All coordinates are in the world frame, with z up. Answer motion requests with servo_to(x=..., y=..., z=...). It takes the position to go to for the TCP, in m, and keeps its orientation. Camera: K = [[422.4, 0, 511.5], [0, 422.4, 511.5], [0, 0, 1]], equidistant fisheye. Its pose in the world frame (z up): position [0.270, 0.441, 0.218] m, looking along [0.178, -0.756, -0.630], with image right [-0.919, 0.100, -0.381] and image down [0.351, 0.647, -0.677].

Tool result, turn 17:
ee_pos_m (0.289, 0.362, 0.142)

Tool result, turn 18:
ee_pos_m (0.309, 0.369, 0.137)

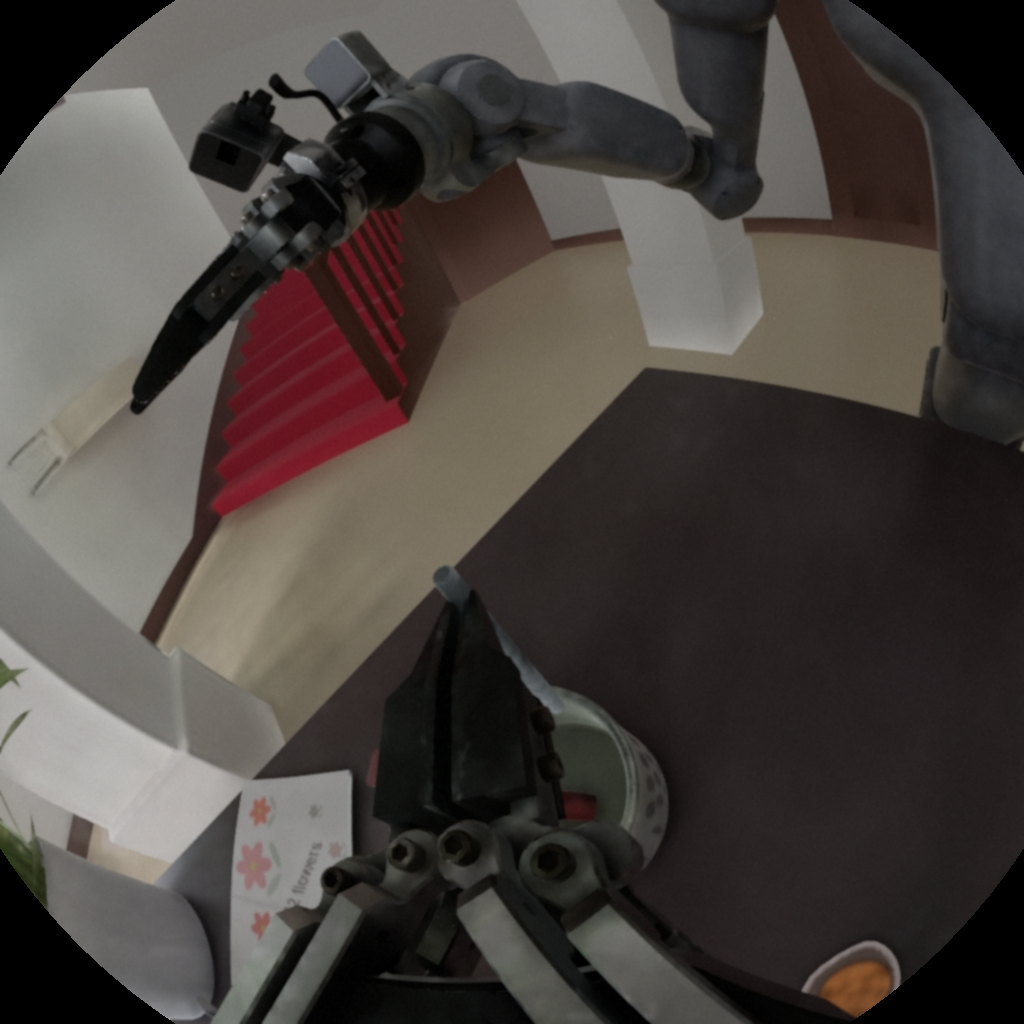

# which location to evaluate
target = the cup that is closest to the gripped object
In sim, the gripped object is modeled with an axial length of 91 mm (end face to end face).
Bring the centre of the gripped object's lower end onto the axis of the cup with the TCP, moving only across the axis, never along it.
servo_to(x=0.334, y=0.399, z=0.137)
